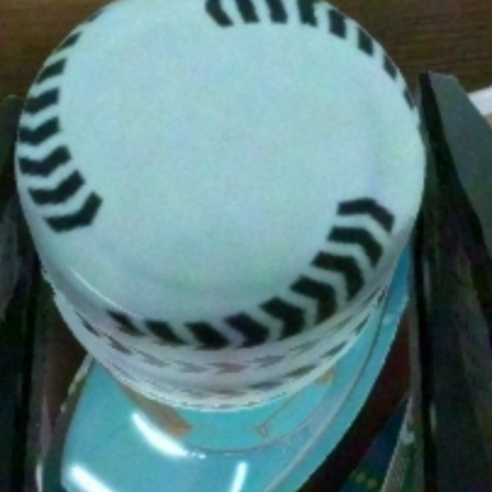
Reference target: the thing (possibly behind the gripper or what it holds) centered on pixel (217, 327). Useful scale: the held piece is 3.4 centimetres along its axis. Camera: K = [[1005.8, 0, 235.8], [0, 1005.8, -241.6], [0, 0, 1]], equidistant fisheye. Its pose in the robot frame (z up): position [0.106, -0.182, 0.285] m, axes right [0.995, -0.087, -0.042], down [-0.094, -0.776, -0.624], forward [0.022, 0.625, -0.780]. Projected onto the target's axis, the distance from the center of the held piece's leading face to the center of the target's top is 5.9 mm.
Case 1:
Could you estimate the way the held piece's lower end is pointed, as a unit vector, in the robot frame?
[-0.08, -0.09, -0.99]
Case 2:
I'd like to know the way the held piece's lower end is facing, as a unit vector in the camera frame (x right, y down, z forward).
[-0.03, 0.70, 0.72]
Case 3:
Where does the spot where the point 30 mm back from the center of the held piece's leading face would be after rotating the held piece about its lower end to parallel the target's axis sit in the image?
[191, 194]
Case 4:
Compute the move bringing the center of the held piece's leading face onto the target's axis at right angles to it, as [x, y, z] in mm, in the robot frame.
[-0.7, -6.4, 0.0]
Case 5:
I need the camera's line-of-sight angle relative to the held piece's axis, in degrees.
16°
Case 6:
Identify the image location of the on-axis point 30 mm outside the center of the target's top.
[195, 287]
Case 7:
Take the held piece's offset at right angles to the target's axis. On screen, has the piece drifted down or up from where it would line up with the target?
Up
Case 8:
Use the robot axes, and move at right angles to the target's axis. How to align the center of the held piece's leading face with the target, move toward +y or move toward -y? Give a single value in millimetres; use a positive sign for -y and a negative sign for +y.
6
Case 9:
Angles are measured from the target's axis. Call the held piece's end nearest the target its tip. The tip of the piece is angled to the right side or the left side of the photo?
It is angled to the left side.
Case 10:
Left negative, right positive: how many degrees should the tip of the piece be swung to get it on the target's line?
4°
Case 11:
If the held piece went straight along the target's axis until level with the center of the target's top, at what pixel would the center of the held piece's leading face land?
[219, 270]
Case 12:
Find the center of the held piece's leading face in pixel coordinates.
[215, 261]
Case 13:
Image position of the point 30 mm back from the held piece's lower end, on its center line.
[219, 159]
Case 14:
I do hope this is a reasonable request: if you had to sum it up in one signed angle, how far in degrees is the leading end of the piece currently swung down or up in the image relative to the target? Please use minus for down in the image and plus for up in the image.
-6°
